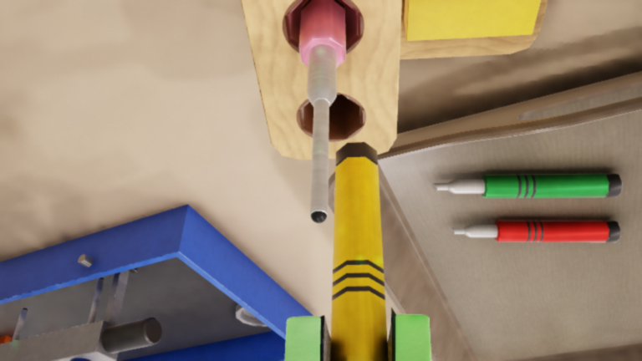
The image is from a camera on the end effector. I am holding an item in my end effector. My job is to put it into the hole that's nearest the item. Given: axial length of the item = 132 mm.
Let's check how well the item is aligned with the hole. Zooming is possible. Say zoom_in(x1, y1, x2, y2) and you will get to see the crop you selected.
zoom_in(190, 0, 500, 310)
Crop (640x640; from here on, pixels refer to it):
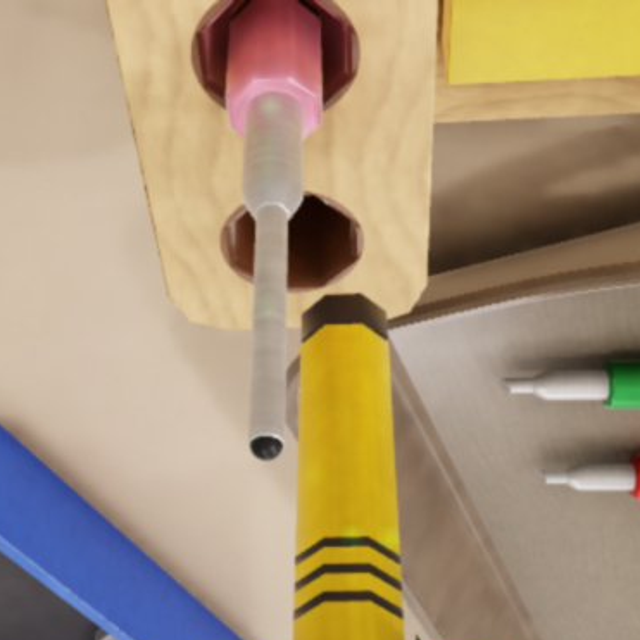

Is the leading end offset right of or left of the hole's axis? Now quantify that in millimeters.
right, 8 mm

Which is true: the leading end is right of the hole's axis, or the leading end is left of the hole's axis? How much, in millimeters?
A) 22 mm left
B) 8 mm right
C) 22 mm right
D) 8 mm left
B

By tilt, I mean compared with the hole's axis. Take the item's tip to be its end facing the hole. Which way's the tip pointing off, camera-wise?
Away from the camera.

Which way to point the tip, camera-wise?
Toward the camera.

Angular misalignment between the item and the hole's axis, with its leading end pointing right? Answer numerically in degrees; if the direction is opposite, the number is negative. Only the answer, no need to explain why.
1

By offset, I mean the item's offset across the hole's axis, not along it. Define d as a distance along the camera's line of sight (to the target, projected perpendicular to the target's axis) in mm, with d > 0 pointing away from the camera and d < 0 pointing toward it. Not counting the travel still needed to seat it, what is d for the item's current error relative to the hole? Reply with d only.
-4

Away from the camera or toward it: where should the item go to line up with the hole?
Away from it

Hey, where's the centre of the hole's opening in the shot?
(291, 243)

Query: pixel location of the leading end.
(344, 322)

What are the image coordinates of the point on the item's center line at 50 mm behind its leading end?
(348, 585)

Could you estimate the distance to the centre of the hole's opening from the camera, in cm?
20.0 cm

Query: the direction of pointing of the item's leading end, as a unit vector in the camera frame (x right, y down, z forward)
[0.04, -0.69, 0.73]

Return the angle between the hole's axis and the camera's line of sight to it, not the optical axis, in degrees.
45°

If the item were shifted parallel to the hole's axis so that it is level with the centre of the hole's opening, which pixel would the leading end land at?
(341, 226)
